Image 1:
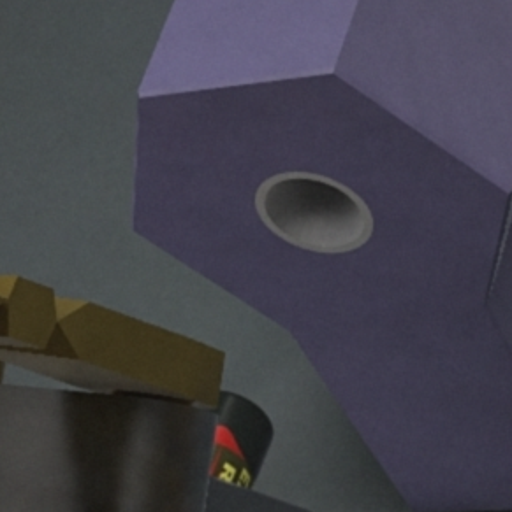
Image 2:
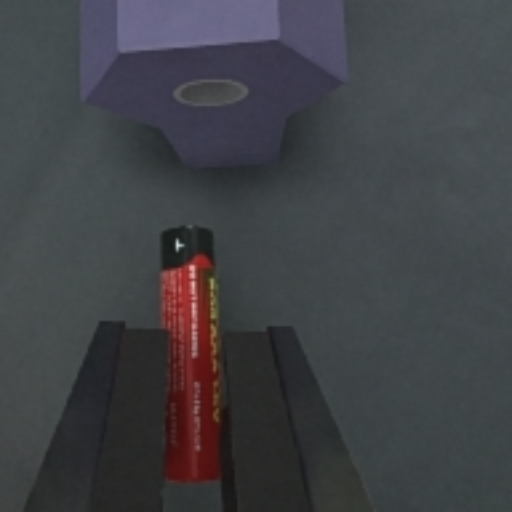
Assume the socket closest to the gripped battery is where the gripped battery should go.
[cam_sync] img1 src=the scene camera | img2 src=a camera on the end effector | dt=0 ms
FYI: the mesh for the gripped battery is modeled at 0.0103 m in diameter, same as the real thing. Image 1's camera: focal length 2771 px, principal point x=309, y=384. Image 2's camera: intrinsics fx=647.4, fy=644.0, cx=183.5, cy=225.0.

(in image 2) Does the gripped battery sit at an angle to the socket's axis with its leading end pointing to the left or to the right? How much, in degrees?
0 deg

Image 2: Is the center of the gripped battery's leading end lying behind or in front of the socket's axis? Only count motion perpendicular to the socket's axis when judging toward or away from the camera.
behind

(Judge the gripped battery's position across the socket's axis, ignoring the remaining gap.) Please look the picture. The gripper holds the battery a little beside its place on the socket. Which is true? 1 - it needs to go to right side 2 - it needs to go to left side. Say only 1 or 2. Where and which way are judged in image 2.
1

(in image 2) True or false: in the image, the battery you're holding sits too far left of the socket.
True

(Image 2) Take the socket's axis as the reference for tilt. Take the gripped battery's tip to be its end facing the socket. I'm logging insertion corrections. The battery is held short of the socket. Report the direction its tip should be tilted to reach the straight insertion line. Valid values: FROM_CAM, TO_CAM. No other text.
TO_CAM

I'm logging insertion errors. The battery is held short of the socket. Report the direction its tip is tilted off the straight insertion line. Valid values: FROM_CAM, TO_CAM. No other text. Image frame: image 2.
FROM_CAM
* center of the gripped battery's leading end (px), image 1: x=232, y=412
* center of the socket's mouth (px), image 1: x=313, y=213
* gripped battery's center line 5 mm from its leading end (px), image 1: x=218, y=446
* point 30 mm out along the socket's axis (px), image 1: x=241, y=425
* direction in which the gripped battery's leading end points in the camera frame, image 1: [0.29, -0.73, 0.63]
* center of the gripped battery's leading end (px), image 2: x=187, y=227
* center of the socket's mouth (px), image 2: x=210, y=93
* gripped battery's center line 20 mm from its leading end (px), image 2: x=190, y=335
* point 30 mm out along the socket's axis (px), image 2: x=216, y=256
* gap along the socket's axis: 23.7 mm
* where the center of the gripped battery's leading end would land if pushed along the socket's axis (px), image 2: x=183, y=105
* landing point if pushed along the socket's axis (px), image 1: x=289, y=249

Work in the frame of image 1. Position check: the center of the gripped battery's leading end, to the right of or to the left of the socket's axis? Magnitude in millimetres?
left, 1.3 mm

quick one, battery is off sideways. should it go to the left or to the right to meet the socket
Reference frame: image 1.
to the right
